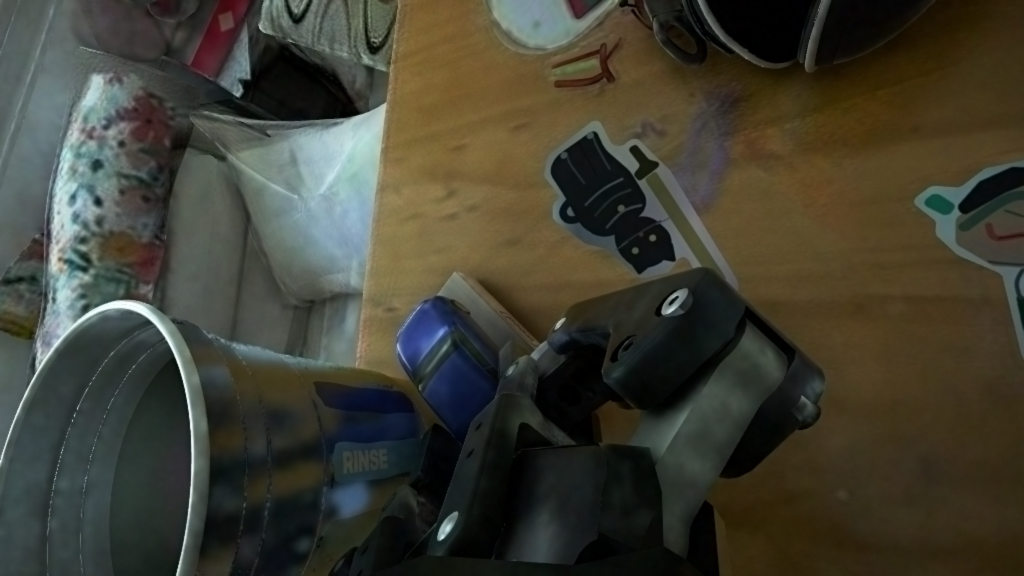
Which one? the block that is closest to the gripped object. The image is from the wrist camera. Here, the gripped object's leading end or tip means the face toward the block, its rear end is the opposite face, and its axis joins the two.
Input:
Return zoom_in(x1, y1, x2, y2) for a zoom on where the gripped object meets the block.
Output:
zoom_in(300, 146, 730, 576)
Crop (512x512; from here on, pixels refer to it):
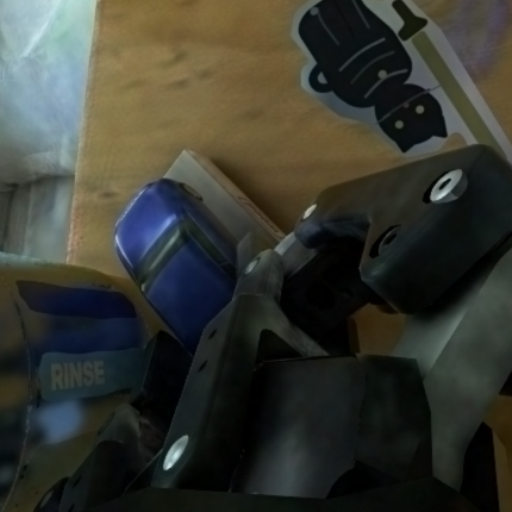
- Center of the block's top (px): (228, 243)
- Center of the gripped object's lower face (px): (208, 272)
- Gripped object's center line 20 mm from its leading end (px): (170, 269)
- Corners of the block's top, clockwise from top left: (184, 146), (333, 296), (281, 358), (144, 200)
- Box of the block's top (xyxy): [144, 146, 333, 358]
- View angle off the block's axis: 31.9°
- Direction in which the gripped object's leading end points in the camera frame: [0.48, 0.19, 0.86]
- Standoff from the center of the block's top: 7.1 mm
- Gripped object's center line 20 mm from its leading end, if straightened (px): (170, 267)
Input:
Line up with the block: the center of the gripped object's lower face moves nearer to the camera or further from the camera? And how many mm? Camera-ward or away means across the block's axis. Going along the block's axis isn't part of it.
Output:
Nearer, 1.5 mm
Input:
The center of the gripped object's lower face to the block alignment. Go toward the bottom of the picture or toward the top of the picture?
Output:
Up
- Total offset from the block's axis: 10.2 mm
